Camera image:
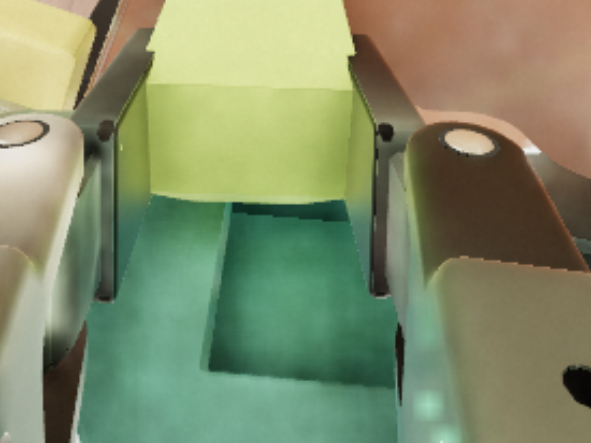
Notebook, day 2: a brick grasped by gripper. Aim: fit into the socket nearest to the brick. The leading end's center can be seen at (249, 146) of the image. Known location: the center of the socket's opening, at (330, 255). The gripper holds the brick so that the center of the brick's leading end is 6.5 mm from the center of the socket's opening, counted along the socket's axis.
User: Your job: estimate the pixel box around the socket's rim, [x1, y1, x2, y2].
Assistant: [198, 158, 471, 396]
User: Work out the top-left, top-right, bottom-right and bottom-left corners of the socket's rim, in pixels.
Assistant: (232, 158), (422, 174), (471, 396), (198, 370)
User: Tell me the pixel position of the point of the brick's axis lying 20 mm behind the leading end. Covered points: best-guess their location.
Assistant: (252, 48)
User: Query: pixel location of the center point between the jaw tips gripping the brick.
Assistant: (254, 85)
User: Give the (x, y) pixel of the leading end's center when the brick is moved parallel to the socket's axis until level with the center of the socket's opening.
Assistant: (248, 172)
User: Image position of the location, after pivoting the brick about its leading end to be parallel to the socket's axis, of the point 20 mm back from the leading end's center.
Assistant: (253, 54)
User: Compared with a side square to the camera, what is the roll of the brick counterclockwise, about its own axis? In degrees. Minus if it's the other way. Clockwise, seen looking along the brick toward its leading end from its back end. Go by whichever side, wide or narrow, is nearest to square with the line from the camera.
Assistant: -1
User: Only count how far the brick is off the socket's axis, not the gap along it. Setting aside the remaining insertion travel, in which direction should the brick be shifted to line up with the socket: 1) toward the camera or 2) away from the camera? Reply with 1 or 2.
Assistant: 1
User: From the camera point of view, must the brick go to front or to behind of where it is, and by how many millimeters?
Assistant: To front, 14.4 mm
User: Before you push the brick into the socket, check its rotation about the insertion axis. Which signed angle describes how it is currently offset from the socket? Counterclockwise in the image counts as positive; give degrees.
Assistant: +3°
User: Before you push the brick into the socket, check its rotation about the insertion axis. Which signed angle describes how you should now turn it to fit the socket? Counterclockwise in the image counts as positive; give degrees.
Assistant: -3°
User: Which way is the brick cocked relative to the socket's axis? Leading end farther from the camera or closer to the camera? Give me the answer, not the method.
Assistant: closer
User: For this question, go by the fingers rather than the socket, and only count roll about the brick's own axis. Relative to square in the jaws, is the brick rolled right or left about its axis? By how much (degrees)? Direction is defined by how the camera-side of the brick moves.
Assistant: 0°
